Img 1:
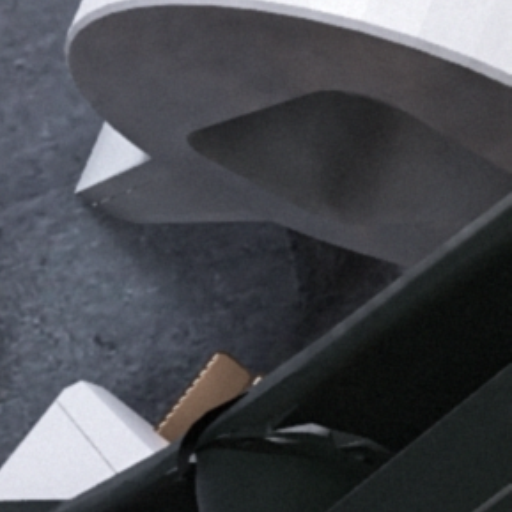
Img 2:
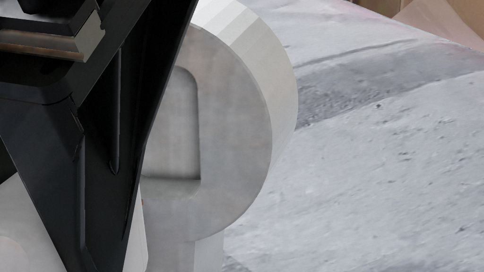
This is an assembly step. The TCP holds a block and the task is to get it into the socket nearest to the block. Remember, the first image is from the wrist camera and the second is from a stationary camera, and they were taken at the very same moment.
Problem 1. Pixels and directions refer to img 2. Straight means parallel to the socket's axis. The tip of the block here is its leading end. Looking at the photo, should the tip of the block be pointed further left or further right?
It should be pointed further left.

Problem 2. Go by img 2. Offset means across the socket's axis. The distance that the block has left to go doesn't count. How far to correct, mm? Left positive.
2.6 mm

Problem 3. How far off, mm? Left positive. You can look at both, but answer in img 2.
-2.6 mm

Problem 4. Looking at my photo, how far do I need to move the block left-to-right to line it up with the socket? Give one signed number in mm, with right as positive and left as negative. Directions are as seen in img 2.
-2.6 mm

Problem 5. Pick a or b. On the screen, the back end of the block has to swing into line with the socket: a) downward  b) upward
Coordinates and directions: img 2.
b

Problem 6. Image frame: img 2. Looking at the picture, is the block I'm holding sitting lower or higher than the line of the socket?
lower
